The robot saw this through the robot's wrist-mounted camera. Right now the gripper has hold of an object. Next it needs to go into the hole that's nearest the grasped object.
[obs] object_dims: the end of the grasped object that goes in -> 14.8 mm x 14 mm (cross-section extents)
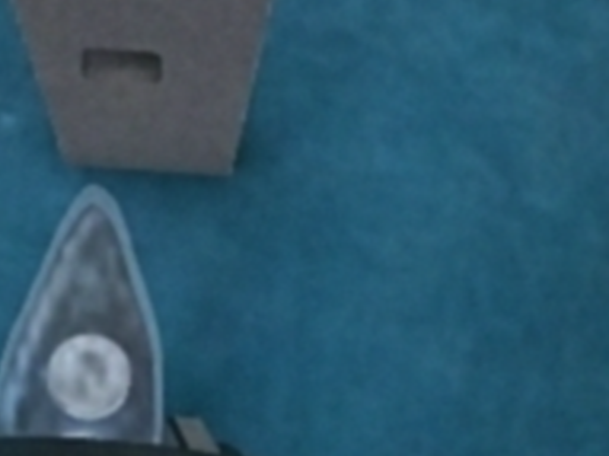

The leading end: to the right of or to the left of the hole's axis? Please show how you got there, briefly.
Leading end at (94, 195), hole at (120, 66)
Gap along the axis ≈ 31.6 mm
Pushed straight in, it lands at (106, 68)
Its miss has a component of 13.9 px to the left
Scale that way ≈ 4.24 px/mm
Offset = 13.9 / 4.24 = 3.3 mm
=> Left
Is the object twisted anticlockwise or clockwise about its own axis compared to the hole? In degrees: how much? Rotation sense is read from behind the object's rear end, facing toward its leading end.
Clockwise, 6°
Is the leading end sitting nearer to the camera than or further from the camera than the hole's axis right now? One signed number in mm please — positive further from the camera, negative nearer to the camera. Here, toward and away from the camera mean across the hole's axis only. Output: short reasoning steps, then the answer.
Leading end at (94, 195), hole at (120, 66)
Gap along the axis ≈ 31.6 mm
Pushed straight in, it lands at (106, 68)
Its miss has a component of 2.6 px further from the camera
Scale that way ≈ 1.73 px/mm
Offset = 2.6 / 1.73 = 1.5 mm
=> 1.5
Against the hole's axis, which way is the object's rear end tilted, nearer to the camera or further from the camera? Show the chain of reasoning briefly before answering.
If it were straight, the object would be seen about 74° from end-on
It's seen about 59° from end-on
Its rear end leans 74 - 59 = 15° nearer to the camera, so its leading end points further from the camera
=> Nearer
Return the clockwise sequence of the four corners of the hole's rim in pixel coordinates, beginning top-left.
(75, 47), (161, 52), (161, 85), (82, 80)
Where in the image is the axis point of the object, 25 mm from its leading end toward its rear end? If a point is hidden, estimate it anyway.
(86, 296)
